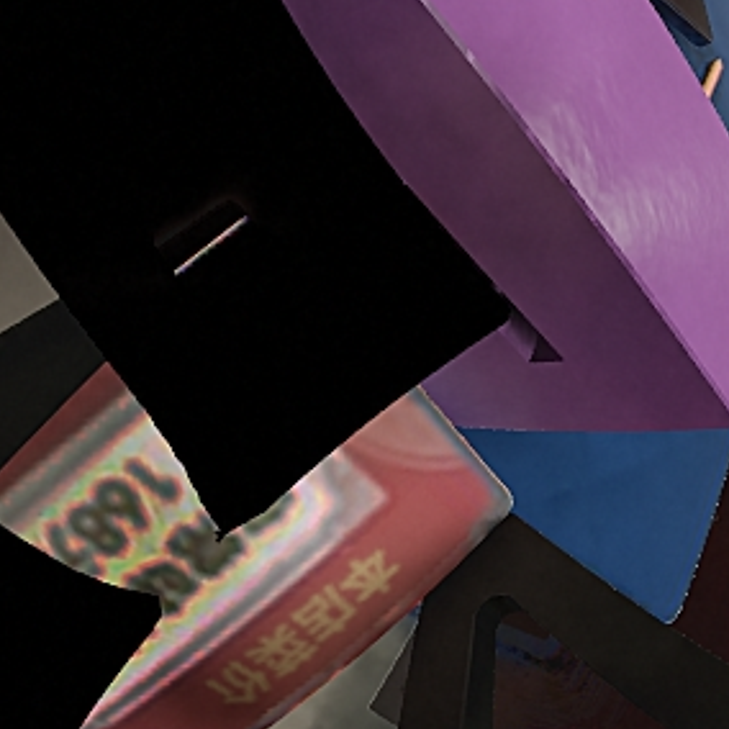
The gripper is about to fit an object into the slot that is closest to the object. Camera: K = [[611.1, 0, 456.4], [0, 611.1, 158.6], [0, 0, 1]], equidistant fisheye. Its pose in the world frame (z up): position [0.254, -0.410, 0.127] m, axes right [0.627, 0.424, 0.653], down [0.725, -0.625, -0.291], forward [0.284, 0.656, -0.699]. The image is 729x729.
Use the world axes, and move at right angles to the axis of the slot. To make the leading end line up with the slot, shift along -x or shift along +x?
-x
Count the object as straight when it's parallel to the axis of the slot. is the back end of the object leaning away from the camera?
yes
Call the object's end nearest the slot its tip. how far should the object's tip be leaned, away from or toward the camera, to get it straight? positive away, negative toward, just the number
+11.5°
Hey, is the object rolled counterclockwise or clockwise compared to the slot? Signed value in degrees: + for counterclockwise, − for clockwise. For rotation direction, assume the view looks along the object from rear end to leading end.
-1.6
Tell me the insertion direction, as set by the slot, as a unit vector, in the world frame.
[0.00, 1.00, 0.00]
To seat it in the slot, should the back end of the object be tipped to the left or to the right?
right
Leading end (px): [408, 374]
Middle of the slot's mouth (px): [432, 238]
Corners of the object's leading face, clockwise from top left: [274, 200], [281, 200], [518, 500], [504, 492]
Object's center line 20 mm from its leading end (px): [298, 474]
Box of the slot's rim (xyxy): [277, 66, 565, 363]
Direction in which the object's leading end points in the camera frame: [0.69, -0.57, 0.46]
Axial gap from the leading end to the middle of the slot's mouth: 21.4 mm
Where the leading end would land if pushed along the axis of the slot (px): [474, 260]
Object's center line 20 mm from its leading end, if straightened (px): [333, 500]
